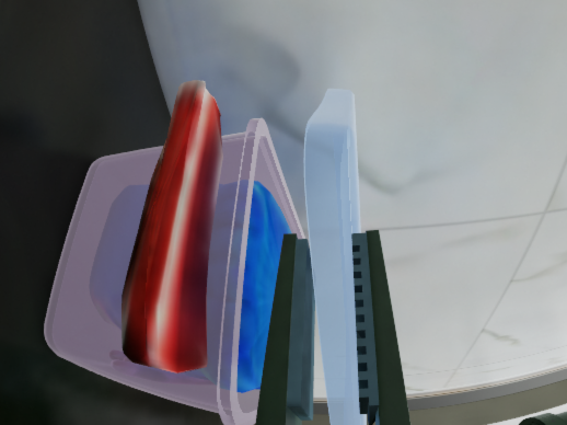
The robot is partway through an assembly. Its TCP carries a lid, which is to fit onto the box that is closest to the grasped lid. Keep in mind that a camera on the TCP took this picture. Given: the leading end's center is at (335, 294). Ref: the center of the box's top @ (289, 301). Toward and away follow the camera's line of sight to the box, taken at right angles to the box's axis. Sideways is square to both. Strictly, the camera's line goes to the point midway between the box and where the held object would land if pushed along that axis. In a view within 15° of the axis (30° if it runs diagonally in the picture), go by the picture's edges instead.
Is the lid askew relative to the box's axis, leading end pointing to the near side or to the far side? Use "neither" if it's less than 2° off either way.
neither
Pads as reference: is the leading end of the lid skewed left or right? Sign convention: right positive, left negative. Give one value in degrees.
-88
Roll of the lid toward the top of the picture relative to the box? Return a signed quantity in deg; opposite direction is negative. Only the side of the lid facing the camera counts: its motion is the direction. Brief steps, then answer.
Across its leading end, its midline runs from (321, 100) to (344, 406)
Matched to the box, that would run from (308, 219) to (345, 320)
So it's rolled about 41° toward the top of the picture
Final answer: 41
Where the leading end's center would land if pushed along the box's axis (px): (284, 294)
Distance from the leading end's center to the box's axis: 14.9 mm
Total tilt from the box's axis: 1°
